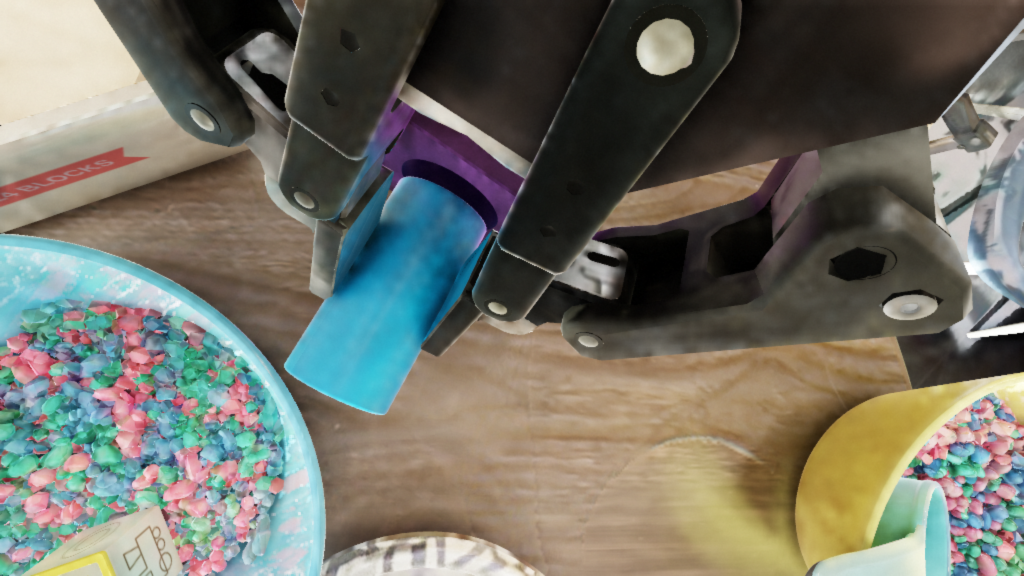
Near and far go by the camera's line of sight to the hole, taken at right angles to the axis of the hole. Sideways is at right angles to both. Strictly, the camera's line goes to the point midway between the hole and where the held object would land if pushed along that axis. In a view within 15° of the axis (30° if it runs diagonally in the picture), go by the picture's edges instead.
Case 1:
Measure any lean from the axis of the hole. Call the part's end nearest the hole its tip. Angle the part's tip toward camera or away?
away
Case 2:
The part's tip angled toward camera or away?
toward
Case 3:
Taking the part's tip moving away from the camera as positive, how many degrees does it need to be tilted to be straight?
3°
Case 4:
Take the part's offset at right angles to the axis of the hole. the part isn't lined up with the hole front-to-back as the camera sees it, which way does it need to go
forward, toward the camera
